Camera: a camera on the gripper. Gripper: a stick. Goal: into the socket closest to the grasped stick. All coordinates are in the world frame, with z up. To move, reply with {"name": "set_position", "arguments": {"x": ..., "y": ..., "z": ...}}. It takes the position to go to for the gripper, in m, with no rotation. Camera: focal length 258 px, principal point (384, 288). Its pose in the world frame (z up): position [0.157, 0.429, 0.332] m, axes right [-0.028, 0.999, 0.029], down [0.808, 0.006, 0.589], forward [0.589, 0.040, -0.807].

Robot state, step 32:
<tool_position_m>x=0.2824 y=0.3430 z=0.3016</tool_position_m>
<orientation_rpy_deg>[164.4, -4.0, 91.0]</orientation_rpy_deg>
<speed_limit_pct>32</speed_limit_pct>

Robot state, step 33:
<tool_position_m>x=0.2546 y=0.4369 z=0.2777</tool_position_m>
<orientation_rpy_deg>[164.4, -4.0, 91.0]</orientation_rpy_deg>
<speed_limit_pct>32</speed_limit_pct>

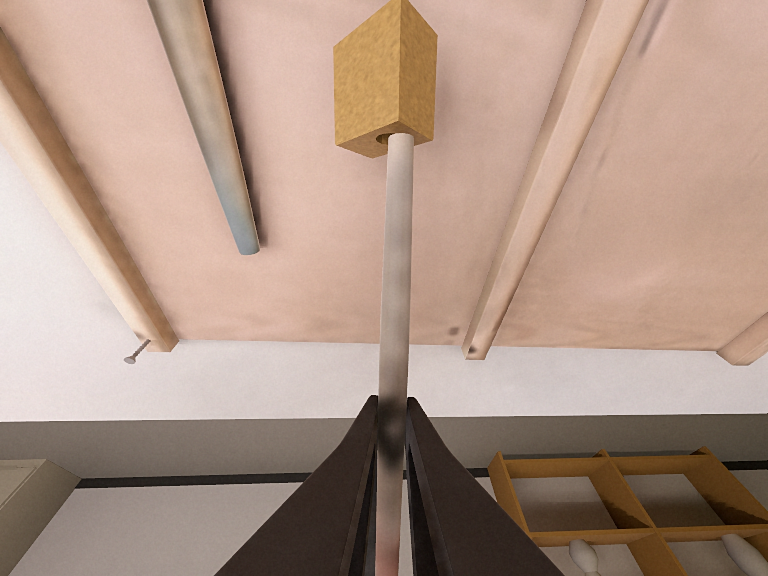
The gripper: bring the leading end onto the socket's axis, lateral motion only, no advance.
{"name": "set_position", "arguments": {"x": 0.2586, "y": 0.4338, "z": 0.2698}}
